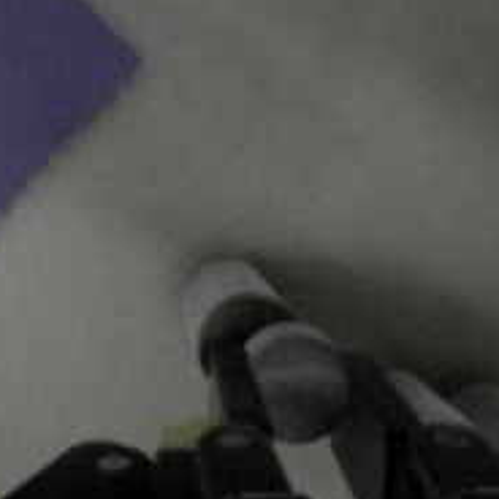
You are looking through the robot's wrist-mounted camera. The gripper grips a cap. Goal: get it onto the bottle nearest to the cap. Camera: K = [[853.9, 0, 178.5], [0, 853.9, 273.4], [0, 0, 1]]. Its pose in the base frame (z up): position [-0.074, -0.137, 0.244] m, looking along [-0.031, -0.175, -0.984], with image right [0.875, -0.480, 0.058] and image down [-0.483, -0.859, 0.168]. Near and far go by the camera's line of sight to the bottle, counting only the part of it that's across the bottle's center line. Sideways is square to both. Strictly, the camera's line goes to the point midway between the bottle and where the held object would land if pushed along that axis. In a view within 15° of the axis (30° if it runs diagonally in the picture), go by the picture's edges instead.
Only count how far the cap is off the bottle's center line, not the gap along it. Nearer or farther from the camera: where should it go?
nearer
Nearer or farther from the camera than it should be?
farther
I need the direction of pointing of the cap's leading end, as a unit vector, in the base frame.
[0.00, -0.01, -1.00]
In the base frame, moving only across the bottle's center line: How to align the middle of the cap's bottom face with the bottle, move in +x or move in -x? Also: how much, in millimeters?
-x, 3.8 mm
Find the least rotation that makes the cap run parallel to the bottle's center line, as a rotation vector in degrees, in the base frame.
[1, 0, 0]
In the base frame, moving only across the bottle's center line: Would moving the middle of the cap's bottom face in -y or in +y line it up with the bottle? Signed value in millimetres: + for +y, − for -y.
2.8
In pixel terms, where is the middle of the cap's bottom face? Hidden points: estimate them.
(287, 373)
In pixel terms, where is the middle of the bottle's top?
(259, 361)
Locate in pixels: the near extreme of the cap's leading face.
(260, 329)
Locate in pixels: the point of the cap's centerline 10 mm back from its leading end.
(296, 387)
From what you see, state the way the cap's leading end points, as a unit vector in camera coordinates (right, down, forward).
[-0.06, -0.16, 0.99]
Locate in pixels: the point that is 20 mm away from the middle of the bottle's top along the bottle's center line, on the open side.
(275, 390)
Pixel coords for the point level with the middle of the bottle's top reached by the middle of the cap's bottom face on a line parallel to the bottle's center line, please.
(281, 364)
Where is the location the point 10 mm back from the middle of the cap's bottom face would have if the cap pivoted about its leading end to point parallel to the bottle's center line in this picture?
(296, 387)
